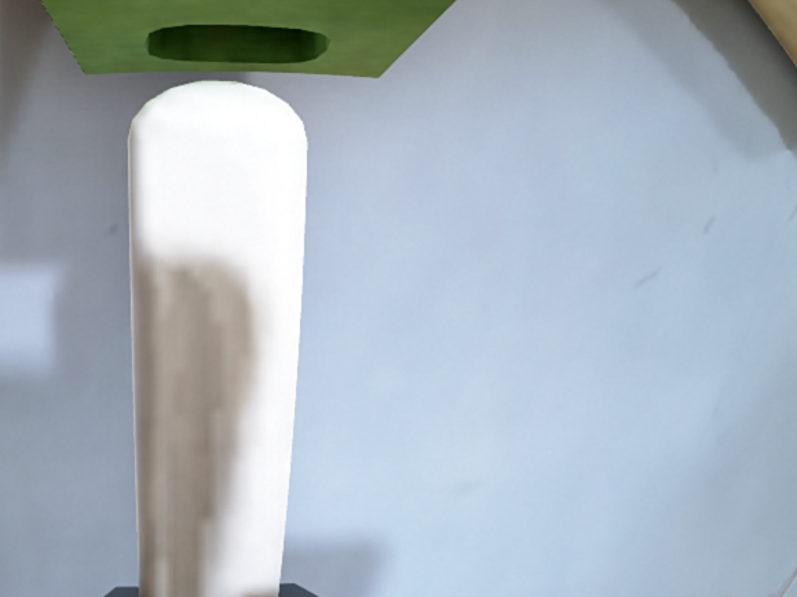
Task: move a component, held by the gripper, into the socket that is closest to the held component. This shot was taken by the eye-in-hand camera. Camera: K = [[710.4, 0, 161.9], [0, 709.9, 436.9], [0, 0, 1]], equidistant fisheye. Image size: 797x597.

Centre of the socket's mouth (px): [237, 45]
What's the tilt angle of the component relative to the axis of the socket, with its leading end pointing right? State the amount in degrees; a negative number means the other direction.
1.2
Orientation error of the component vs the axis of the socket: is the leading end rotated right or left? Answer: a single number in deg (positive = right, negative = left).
1.2
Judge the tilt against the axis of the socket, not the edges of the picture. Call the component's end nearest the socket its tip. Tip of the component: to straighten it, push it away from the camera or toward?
Away
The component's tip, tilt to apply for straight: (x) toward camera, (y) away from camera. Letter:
y
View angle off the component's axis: 86.4 degrees
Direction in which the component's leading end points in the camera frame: [-0.01, -0.91, -0.42]
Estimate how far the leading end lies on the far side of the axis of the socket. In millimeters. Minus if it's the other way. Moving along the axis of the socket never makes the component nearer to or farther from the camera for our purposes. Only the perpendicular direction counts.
-0.6
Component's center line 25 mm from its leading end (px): [215, 294]
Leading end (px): [217, 81]
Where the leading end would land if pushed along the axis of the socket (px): [216, 43]
